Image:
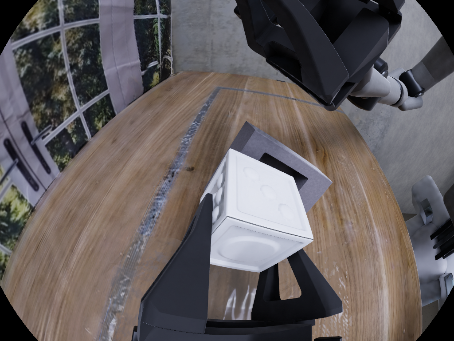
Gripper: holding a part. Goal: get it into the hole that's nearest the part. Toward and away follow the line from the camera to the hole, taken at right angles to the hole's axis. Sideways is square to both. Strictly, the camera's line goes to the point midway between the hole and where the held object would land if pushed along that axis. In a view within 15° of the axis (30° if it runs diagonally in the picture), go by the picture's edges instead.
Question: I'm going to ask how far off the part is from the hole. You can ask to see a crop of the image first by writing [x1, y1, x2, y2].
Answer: [130, 60, 360, 290]
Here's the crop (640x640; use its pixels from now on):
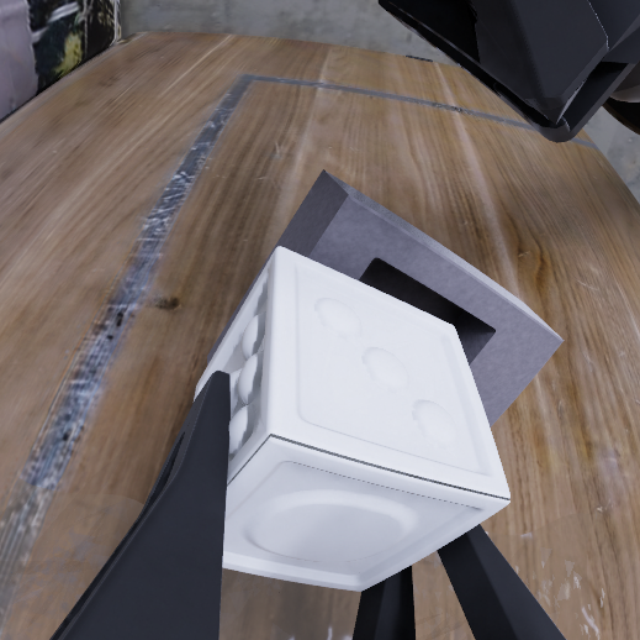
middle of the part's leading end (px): (320, 357)
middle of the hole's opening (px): (390, 365)
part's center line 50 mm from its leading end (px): (329, 526)
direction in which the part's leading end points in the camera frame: [0.03, -0.62, 0.78]
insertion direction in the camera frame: [-0.13, -0.48, 0.87]
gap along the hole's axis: 9.2 mm
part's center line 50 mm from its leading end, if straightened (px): (373, 501)
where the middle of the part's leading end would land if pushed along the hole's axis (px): (314, 339)
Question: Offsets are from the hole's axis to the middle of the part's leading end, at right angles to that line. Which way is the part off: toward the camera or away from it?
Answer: Toward the camera, 21.7 mm.
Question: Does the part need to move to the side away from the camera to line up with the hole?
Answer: Yes
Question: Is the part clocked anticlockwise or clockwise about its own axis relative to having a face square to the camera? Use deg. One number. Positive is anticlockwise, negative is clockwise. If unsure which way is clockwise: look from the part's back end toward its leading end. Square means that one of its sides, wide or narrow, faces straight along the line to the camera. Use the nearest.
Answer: -32.6
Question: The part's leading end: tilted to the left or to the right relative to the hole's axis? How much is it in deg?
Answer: right, 12.3°
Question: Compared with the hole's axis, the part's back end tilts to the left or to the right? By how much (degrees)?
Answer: left, 12.3°
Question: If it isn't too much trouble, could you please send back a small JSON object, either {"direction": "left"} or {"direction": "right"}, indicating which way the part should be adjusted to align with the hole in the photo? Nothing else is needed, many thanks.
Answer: {"direction": "right"}
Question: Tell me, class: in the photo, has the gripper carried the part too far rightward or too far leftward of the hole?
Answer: It has carried it too far leftward.
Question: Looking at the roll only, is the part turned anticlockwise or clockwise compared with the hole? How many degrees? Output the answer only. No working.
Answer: anticlockwise, 5.2°
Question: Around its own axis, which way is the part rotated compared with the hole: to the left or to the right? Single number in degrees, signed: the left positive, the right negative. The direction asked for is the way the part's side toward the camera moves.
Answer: 5.2
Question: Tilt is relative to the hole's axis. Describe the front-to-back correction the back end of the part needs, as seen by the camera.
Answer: Leaning toward the camera
